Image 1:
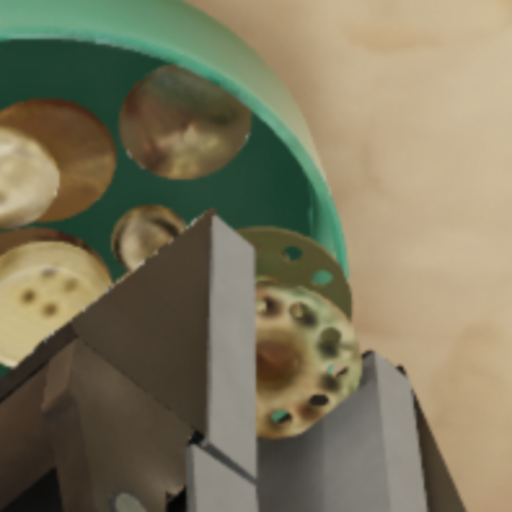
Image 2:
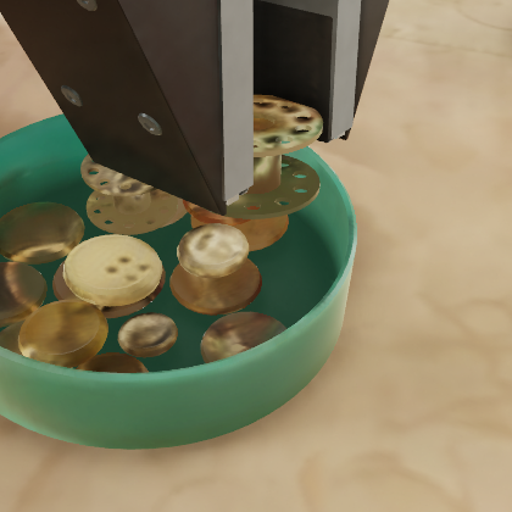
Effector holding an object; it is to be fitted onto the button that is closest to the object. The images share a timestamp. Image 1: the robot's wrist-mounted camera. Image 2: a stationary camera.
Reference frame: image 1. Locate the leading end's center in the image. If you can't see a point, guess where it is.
(263, 301)
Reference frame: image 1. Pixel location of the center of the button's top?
(186, 125)
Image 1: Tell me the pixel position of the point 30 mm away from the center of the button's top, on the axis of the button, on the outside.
(212, 254)
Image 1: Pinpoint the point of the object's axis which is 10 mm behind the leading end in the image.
(264, 357)
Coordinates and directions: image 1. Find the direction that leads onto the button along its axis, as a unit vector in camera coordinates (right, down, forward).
[-0.16, -0.43, 0.89]
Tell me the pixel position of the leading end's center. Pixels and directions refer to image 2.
(254, 185)
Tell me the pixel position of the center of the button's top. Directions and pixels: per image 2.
(247, 342)
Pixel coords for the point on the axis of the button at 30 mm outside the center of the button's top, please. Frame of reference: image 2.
(250, 217)
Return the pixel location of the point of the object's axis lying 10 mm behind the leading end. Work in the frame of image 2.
(254, 126)
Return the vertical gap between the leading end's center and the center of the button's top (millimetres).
39.9
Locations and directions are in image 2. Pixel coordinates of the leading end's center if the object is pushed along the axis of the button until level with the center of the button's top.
(249, 360)
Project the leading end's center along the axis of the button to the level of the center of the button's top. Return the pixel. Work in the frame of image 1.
(221, 124)
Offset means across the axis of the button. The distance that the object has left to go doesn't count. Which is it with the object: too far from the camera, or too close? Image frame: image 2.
Too close to the camera, 4.7 mm.
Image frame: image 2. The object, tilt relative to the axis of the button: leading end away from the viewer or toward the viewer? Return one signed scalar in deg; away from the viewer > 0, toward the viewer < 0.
-7
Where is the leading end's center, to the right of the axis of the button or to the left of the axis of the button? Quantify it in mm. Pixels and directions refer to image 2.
0.4 mm right
